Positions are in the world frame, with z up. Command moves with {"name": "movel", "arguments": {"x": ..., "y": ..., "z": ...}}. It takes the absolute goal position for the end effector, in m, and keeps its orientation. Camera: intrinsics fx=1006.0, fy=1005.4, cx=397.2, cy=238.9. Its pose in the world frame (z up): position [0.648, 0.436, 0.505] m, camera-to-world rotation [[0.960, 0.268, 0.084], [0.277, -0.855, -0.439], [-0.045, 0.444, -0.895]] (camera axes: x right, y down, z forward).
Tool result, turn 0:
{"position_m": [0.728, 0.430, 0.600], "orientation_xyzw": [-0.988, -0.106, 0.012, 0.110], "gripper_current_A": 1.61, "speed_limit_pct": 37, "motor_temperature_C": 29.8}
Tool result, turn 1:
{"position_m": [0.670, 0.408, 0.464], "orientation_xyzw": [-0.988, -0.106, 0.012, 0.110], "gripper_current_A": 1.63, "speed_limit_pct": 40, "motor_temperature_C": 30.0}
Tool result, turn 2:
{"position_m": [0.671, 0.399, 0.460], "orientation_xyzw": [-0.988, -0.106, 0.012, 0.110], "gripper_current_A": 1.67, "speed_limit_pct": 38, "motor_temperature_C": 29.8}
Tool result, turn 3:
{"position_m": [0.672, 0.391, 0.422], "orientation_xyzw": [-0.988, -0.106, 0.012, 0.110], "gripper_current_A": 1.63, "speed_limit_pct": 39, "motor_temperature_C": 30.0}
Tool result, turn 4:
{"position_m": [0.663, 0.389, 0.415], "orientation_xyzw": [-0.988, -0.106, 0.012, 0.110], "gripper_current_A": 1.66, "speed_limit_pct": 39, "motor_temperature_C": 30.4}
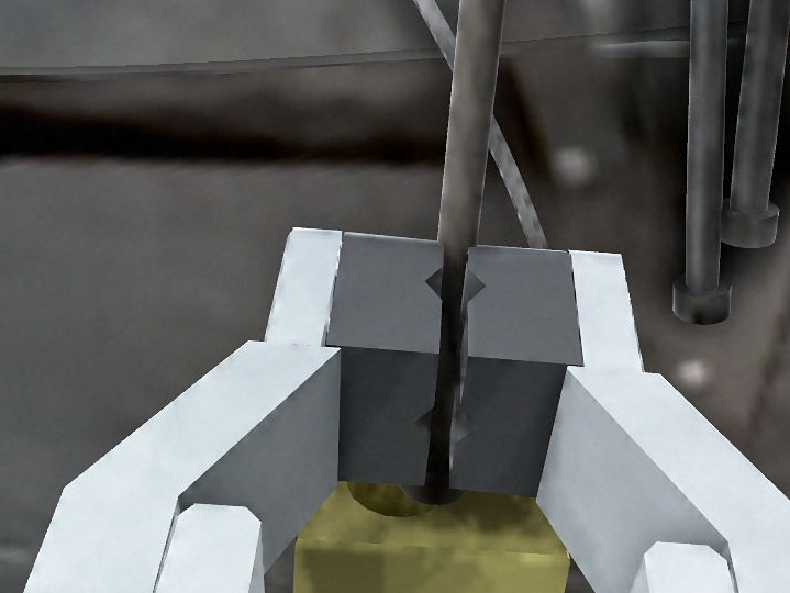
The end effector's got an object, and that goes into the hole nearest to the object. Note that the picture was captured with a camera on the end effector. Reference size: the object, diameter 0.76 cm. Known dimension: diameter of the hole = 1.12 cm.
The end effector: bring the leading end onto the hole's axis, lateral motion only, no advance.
{"name": "movel", "arguments": {"x": 0.659, "y": 0.388, "z": 0.412}}
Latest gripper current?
1.66 A
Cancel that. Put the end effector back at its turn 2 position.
{"name": "movel", "arguments": {"x": 0.671, "y": 0.399, "z": 0.460}}
